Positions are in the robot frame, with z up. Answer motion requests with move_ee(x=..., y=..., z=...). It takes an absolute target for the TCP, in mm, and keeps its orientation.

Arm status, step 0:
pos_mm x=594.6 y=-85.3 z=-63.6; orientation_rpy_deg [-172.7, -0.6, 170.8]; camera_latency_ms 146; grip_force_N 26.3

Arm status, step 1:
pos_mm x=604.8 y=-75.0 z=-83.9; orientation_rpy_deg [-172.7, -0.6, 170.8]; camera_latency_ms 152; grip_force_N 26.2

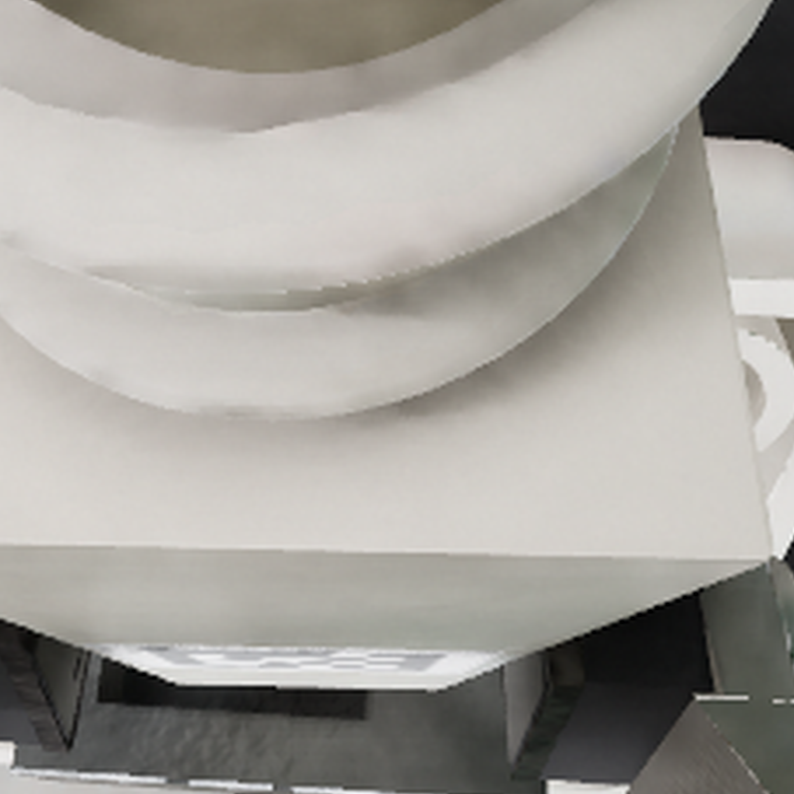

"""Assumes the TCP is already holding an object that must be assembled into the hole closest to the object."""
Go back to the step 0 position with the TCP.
move_ee(x=594.6, y=-85.3, z=-63.6)
